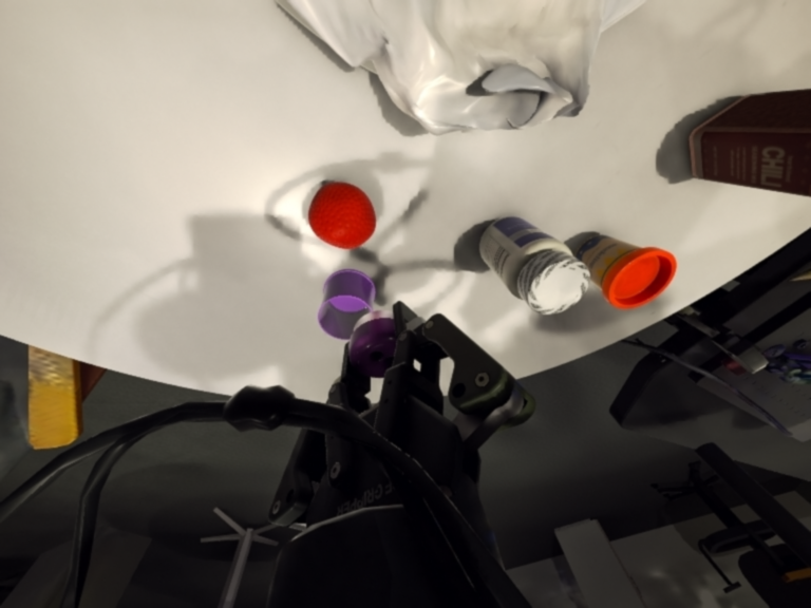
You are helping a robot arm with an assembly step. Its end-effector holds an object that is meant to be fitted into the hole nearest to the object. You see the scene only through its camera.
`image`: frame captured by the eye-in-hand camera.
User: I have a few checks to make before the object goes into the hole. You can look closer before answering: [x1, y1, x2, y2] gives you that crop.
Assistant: [260, 220, 470, 430]
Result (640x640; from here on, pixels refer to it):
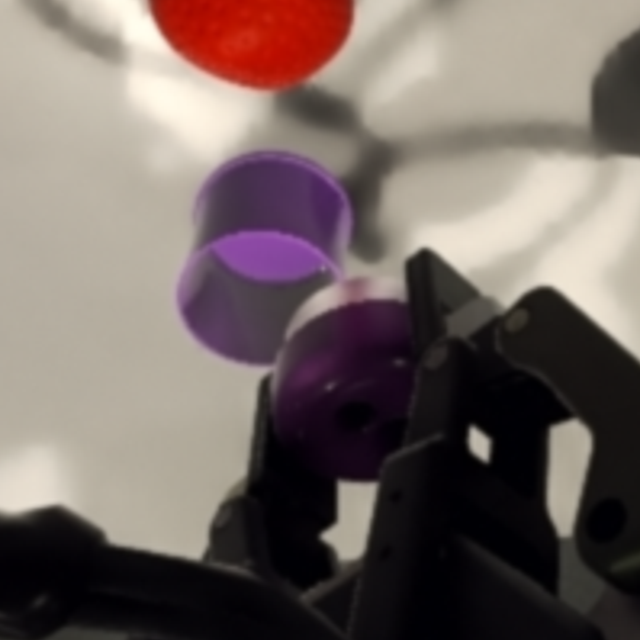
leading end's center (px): (368, 341)
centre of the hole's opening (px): (263, 302)
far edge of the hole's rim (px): (263, 363)
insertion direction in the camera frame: [-0.10, -0.55, 0.83]
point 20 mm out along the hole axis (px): (257, 351)
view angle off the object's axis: 42°
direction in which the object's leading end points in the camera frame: [-0.16, -0.59, 0.79]
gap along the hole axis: 0.020 m
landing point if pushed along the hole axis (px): (366, 294)
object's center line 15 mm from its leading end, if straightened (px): (370, 383)

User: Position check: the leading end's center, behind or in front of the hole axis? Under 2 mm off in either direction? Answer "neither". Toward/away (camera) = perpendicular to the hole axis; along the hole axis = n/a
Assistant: in front

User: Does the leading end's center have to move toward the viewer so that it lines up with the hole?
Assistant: no

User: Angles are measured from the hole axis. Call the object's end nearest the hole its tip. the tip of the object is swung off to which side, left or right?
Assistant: left

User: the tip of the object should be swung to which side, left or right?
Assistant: right

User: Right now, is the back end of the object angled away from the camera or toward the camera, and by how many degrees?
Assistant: Away from the camera, 3 degrees

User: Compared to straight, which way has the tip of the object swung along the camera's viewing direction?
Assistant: Toward the camera
